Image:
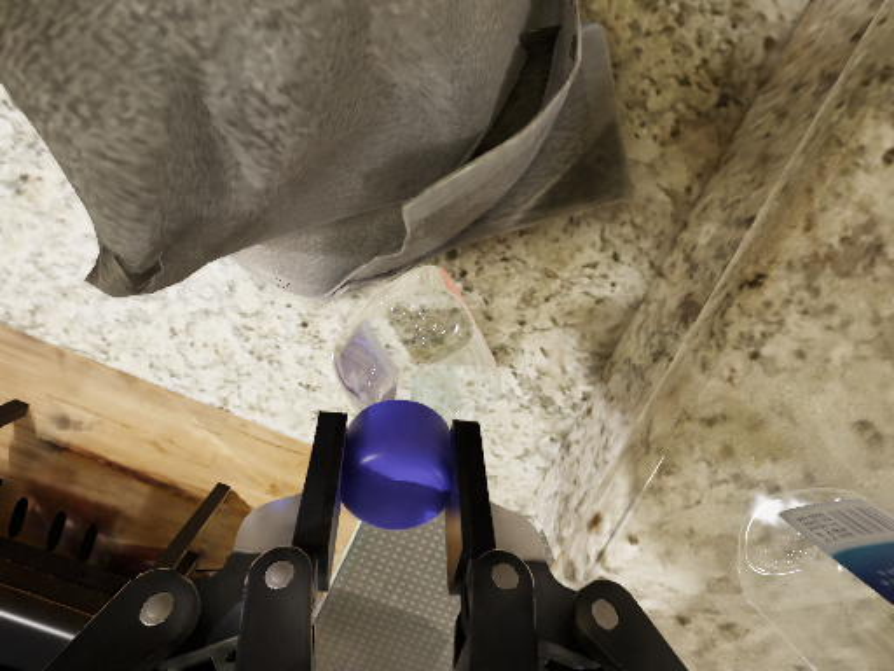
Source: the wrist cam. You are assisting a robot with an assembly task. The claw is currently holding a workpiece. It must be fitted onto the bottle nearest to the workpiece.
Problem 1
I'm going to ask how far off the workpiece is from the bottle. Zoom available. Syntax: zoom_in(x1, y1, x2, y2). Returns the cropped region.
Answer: zoom_in(270, 320, 490, 540)
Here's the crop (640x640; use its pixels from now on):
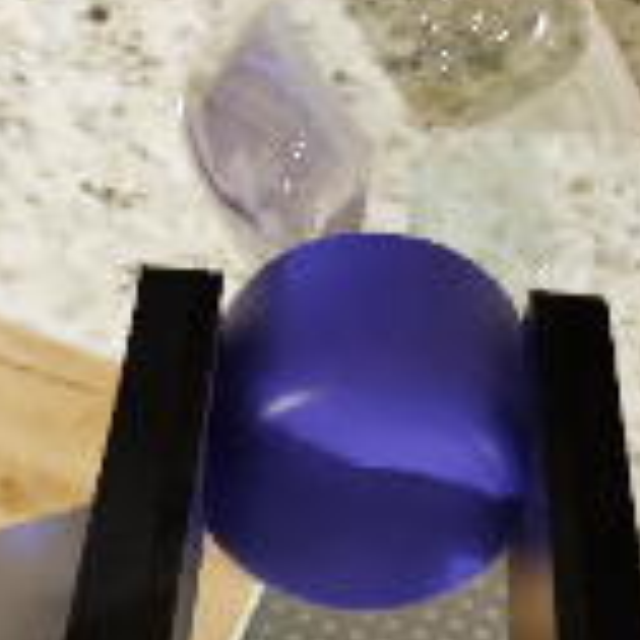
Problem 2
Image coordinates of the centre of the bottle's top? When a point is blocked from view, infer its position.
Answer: [420, 289]
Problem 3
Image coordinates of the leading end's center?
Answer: [373, 359]
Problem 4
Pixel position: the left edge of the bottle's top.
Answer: [301, 282]
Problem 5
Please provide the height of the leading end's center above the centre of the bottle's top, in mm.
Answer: 12.4
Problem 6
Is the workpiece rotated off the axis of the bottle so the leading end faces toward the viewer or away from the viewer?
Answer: Toward
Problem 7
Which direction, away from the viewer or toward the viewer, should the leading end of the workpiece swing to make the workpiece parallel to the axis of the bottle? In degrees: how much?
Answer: 13° away
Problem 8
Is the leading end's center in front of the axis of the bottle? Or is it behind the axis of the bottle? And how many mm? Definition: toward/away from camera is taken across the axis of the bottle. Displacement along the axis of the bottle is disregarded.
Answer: 2.4 mm behind
